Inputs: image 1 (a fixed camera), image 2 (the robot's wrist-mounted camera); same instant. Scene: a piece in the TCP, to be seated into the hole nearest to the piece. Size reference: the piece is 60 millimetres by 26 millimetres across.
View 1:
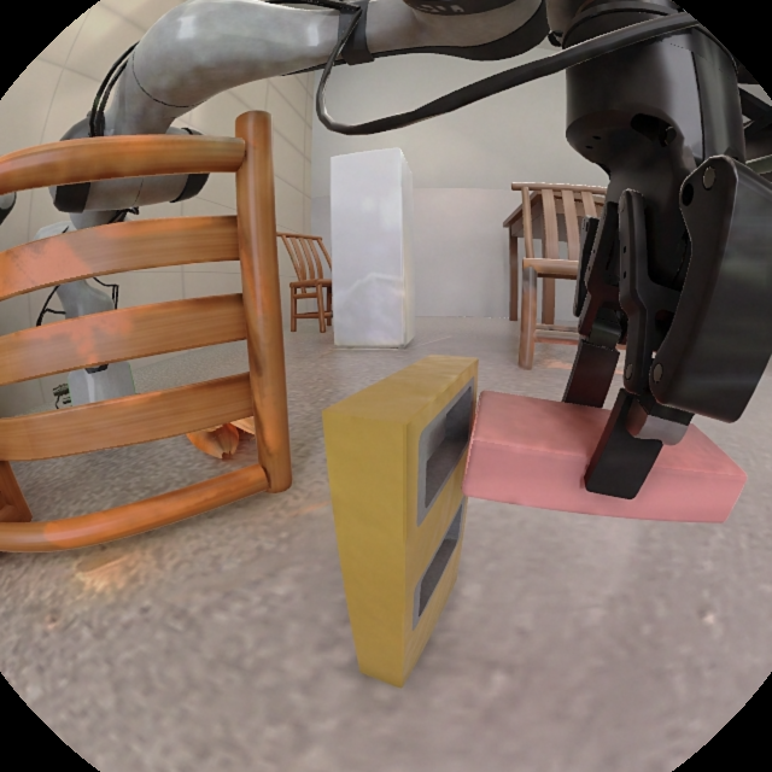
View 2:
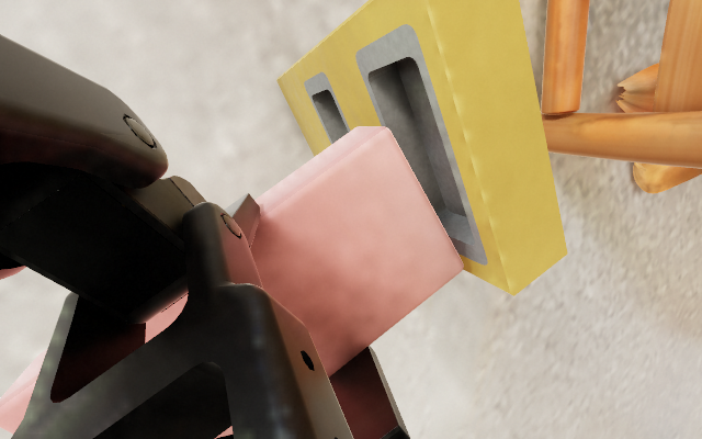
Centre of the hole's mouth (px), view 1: (452, 438)
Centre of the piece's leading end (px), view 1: (472, 435)
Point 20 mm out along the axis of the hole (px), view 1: (500, 445)
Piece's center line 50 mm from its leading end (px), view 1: (579, 452)
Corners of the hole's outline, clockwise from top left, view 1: (471, 384), (468, 440), (424, 511), (427, 435)
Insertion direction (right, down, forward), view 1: [-0.89, -0.10, 0.44]
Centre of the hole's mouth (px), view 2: (420, 159)
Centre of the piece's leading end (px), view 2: (414, 196)
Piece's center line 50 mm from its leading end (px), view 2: (300, 282)
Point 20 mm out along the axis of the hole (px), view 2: (373, 188)
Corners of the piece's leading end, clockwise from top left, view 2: (360, 123), (389, 123), (468, 268), (431, 244)
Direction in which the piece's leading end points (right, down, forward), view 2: [0.80, -0.60, 0.10]
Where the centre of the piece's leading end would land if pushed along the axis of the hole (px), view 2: (427, 187)
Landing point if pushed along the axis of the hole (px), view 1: (459, 433)

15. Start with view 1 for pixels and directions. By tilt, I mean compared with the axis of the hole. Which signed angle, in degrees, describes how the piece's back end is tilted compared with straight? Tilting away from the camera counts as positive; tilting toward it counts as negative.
+9°

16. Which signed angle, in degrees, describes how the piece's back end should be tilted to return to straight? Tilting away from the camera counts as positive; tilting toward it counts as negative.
-9°

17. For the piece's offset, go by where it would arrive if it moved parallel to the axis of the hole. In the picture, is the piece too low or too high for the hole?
It's too high in the picture.

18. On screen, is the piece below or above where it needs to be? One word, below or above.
above

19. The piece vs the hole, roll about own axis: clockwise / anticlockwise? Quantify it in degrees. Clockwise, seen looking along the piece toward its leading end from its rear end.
Anticlockwise, 1°

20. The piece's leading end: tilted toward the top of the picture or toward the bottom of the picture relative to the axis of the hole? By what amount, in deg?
Up, 1°

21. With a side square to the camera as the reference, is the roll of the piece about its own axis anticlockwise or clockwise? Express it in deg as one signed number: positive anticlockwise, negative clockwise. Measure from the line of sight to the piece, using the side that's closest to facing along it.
25

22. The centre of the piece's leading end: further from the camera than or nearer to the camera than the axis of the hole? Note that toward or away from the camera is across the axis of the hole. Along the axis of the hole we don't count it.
Further

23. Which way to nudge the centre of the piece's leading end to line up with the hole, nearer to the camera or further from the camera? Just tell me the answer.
Nearer
